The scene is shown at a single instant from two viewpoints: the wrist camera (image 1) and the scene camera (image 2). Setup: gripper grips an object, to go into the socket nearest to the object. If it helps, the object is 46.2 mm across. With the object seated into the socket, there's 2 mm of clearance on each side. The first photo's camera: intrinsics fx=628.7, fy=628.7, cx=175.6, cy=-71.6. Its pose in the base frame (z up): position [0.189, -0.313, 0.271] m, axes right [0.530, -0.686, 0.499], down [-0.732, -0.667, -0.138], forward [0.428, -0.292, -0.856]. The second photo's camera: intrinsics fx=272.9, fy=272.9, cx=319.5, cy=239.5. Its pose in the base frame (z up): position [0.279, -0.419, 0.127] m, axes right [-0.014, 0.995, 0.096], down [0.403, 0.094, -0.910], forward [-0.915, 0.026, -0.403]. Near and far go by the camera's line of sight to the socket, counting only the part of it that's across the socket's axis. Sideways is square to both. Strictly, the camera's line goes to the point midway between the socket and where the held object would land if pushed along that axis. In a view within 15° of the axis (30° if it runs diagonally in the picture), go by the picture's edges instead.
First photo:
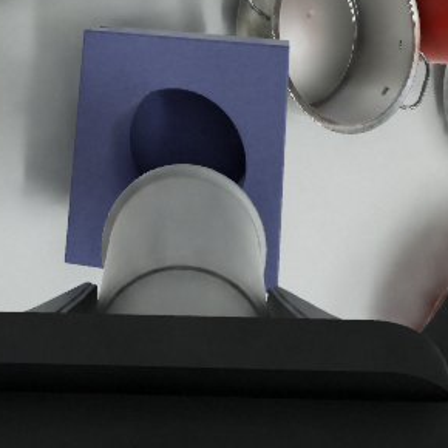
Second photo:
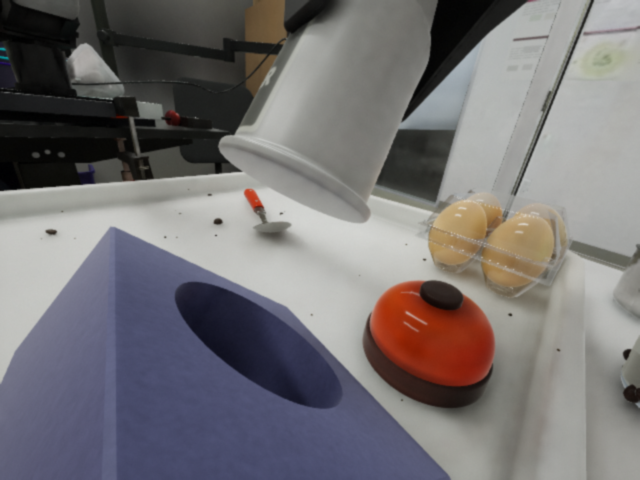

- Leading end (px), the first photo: (183, 245)
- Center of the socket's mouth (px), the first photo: (173, 162)
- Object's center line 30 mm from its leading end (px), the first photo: (182, 303)
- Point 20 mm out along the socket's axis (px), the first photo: (162, 177)
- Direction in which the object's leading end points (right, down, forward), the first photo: [0.02, 0.05, 1.00]
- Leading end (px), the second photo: (293, 190)
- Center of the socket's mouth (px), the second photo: (264, 335)
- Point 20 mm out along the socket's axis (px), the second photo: (306, 273)
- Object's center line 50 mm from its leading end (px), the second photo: (366, 39)
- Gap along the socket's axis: 37.4 mm
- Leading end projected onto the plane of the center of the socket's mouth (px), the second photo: (217, 298)
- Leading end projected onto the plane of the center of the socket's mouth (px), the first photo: (200, 205)

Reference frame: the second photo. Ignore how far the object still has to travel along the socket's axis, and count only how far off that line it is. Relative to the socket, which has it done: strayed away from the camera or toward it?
away

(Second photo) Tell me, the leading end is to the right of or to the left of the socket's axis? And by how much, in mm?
Left, 16.1 mm

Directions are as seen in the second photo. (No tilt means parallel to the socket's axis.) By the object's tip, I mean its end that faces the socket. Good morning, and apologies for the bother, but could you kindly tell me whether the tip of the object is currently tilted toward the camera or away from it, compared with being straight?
Away

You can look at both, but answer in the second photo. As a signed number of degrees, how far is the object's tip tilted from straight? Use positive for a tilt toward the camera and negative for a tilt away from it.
-2°

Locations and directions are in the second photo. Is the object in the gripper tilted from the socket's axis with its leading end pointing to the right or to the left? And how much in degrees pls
Right, 9°

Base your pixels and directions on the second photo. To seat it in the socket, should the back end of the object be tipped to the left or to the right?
right
